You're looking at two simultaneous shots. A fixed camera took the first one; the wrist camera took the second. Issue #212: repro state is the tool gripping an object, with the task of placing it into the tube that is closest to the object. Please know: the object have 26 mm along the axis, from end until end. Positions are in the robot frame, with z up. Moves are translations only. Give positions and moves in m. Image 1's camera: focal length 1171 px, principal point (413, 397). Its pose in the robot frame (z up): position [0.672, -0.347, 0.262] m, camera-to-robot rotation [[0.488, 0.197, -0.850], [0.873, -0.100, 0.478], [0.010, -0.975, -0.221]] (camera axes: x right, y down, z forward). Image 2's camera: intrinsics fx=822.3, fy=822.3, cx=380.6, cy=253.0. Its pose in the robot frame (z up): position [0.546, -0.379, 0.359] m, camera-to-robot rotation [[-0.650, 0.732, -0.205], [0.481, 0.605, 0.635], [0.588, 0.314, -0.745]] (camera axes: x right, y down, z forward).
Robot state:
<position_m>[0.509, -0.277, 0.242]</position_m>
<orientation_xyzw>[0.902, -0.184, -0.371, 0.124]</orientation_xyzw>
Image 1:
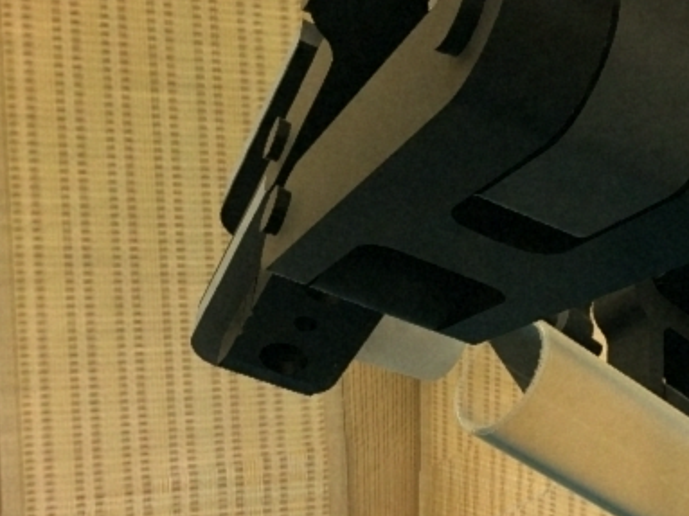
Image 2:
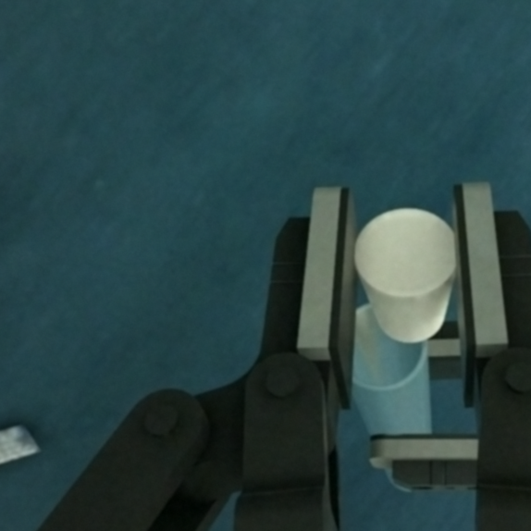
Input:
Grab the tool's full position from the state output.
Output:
[0.509, -0.277, 0.242]
